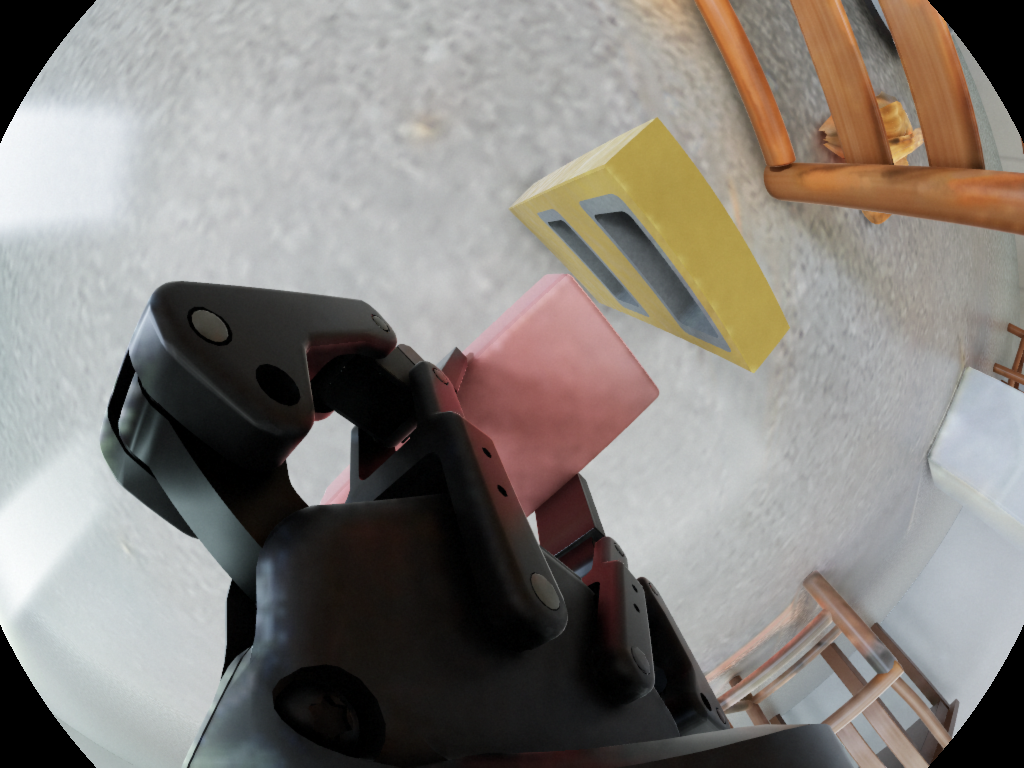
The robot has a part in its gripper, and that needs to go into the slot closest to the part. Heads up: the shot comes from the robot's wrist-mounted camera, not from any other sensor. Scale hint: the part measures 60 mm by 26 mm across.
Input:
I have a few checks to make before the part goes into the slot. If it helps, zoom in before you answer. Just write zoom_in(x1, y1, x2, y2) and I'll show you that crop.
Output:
zoom_in(500, 150, 840, 490)
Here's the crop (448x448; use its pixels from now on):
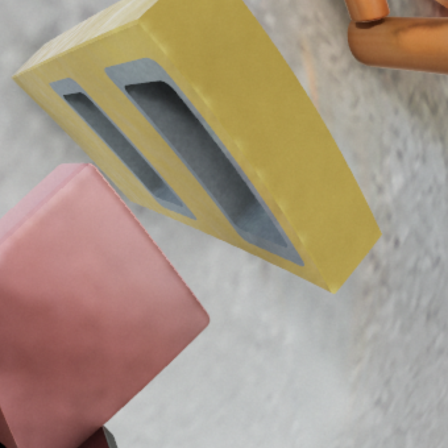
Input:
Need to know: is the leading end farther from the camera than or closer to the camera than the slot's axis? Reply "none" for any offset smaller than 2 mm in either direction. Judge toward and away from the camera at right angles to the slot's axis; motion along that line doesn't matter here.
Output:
none
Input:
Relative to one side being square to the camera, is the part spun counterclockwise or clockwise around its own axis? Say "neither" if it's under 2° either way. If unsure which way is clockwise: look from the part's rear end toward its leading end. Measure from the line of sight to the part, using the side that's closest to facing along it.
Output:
clockwise
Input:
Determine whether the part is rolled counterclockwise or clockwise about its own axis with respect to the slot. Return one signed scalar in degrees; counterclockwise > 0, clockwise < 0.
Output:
3
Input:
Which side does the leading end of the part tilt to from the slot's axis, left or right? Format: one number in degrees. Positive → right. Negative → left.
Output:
3
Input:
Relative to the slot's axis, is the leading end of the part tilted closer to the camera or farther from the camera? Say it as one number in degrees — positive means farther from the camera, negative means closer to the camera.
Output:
5
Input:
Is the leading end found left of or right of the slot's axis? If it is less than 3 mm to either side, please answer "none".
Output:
none
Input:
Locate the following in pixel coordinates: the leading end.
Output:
(141, 238)
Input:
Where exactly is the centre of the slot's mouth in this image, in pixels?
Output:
(209, 165)
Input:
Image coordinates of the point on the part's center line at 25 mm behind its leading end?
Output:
(78, 298)
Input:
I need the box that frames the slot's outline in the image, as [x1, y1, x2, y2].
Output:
[121, 79, 290, 249]
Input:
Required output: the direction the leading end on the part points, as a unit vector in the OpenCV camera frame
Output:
[0.73, -0.68, -0.05]
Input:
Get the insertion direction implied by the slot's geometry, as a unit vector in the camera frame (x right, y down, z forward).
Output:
[0.69, -0.72, -0.14]
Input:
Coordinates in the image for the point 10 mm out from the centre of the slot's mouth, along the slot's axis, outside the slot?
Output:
(187, 188)
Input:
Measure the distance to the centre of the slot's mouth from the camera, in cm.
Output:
15.7 cm
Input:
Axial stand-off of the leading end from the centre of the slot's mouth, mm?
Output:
31 mm
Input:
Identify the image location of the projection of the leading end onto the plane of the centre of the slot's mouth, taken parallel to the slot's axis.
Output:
(210, 165)
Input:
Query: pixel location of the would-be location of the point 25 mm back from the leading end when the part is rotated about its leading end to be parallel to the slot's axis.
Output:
(81, 301)
